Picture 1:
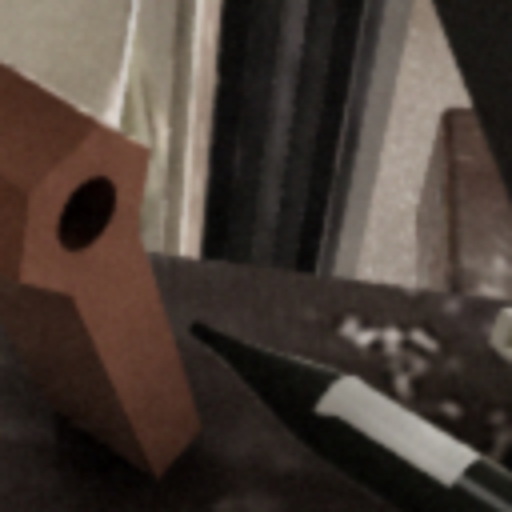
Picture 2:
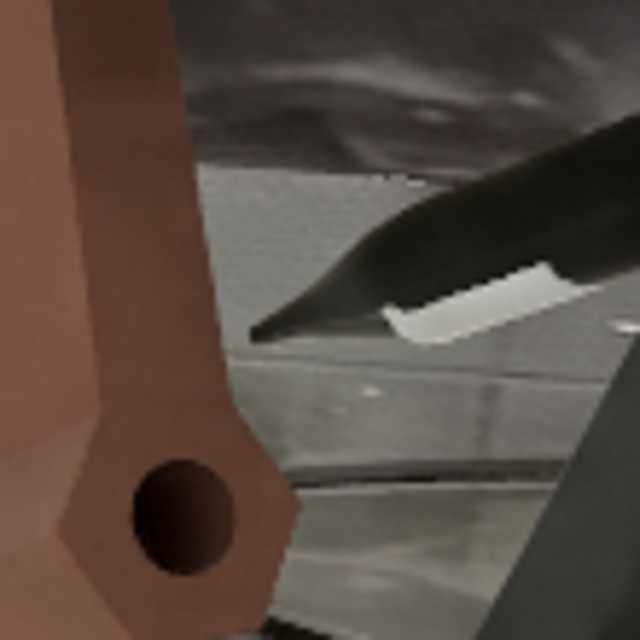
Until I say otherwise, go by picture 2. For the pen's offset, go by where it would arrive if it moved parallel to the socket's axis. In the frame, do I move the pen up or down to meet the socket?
down
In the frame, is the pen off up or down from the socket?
up
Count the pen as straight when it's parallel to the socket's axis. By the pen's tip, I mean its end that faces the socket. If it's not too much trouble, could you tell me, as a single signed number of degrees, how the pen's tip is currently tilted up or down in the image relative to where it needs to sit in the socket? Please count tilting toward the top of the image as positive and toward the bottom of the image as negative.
+4°
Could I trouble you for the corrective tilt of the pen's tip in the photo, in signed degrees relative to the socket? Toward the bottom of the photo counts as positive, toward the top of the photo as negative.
+4°
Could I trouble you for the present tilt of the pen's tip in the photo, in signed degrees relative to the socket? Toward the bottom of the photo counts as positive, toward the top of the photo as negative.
-4°
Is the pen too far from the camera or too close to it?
Too far from the camera, by 3 mm.
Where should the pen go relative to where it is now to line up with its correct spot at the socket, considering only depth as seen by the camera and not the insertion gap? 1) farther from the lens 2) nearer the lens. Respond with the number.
2
